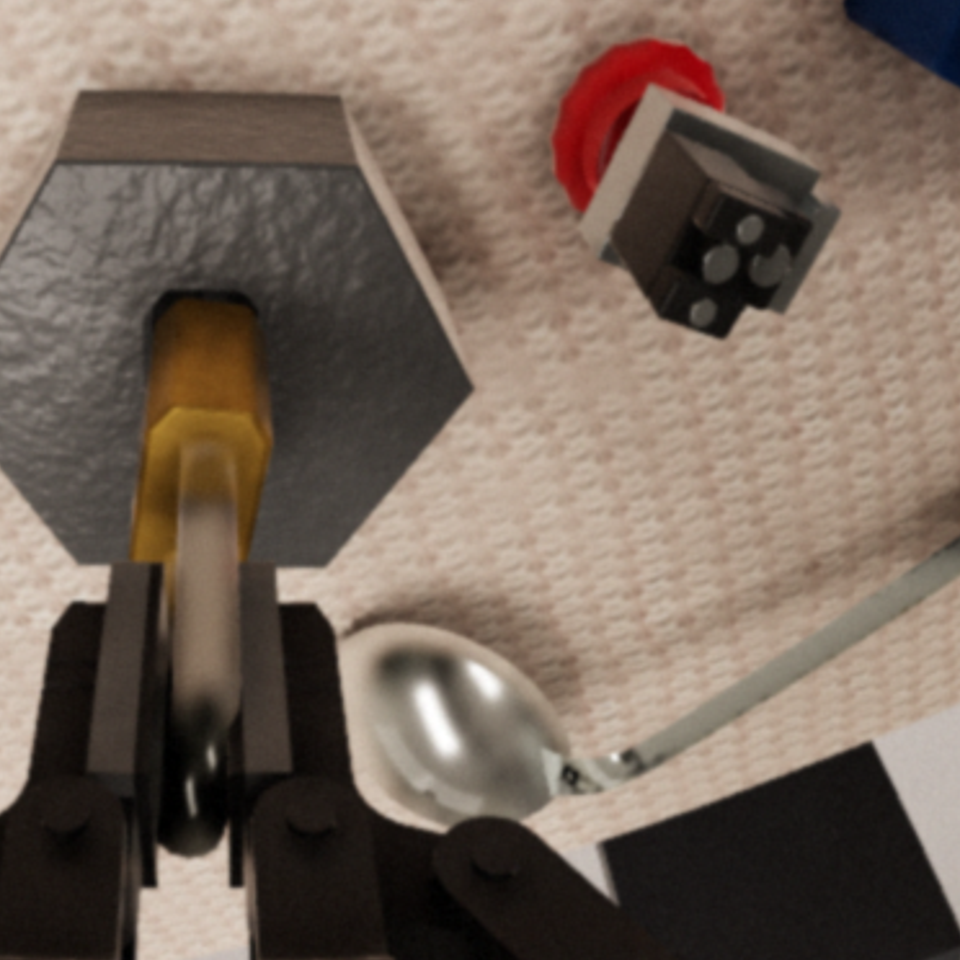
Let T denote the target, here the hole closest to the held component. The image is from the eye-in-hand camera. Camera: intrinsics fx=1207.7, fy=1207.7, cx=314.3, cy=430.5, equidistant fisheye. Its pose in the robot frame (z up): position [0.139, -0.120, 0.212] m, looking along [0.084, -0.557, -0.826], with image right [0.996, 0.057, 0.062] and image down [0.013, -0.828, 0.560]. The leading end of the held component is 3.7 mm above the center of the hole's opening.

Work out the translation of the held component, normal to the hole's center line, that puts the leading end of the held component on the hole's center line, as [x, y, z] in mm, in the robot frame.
[0.4, -1.6, 0.0]
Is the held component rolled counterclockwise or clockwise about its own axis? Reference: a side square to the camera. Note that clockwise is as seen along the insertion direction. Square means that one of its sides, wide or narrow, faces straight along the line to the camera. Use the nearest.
clockwise
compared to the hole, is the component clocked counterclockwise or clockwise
clockwise
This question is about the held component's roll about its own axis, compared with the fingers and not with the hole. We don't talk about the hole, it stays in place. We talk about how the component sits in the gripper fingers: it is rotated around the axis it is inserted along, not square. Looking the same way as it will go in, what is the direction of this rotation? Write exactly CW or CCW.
CW
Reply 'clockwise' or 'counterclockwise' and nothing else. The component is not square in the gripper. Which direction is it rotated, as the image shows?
clockwise
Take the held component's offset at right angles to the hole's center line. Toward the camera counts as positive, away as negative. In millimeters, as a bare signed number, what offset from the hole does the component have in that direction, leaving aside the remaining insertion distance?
2
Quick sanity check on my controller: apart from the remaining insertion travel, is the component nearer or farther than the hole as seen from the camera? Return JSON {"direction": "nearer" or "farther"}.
{"direction": "nearer"}
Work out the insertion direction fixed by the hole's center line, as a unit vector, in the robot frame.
[0.00, 0.00, -1.00]
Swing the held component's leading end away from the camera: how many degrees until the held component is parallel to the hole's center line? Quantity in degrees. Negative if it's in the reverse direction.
1
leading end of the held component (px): (200, 390)
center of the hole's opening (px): (202, 386)
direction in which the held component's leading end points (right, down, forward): [-0.07, -0.57, 0.82]
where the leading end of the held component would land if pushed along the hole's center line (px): (200, 379)
